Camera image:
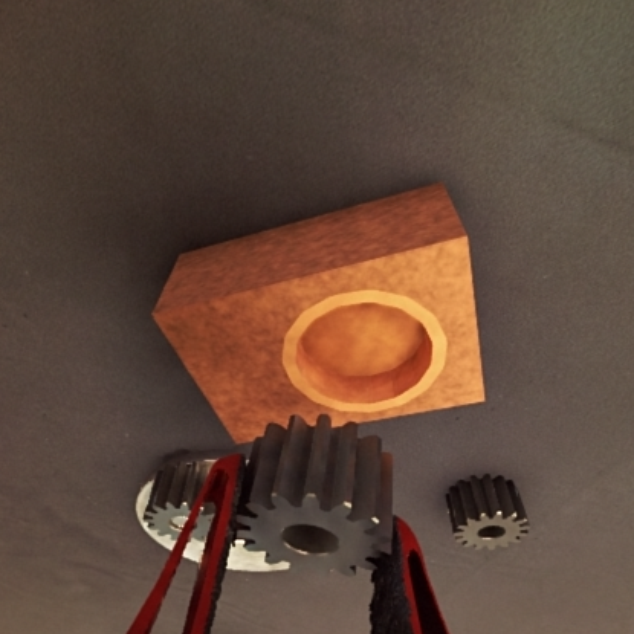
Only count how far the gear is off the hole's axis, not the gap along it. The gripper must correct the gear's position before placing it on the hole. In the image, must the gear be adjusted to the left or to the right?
To the right
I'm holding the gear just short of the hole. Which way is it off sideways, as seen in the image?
Left.
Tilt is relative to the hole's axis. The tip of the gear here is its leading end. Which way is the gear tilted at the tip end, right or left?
Right
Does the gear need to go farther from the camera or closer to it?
Closer to the camera, by 7 mm.
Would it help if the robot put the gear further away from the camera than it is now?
No
